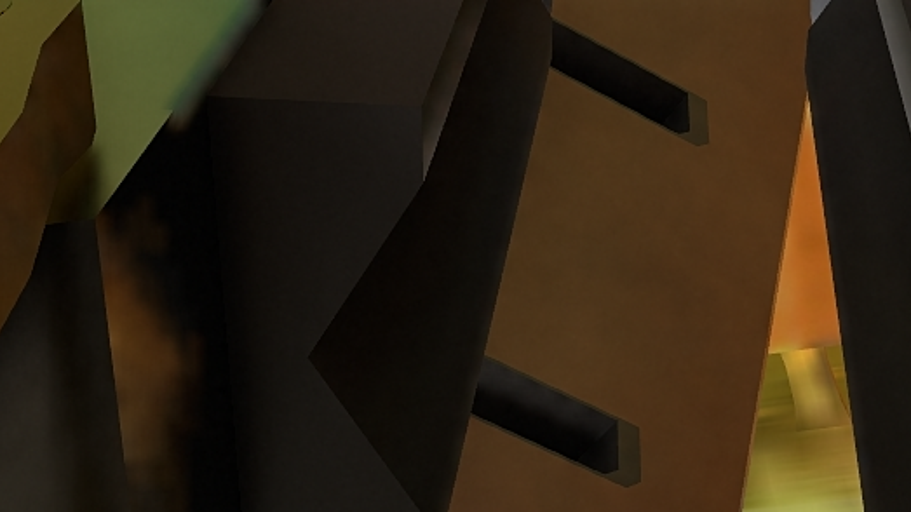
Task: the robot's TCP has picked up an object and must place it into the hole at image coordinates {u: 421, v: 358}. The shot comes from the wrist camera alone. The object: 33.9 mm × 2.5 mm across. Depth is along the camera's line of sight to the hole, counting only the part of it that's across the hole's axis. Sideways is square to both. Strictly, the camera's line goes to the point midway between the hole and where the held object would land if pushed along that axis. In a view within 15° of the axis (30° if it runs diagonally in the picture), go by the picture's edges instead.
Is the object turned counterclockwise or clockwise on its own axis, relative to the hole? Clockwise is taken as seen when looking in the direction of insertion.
Counterclockwise
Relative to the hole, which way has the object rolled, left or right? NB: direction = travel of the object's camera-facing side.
Right
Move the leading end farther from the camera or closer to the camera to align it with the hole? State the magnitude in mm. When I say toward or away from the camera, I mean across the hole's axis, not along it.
17.5 mm closer
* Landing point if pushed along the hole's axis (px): (521, 236)
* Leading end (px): (679, 37)
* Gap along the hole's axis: 27.2 mm
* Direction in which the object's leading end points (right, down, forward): [-0.01, 0.64, 0.76]
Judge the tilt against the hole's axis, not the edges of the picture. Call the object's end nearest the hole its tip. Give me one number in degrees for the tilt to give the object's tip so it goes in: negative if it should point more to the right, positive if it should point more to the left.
+29°
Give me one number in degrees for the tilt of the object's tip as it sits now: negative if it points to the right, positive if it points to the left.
-29°
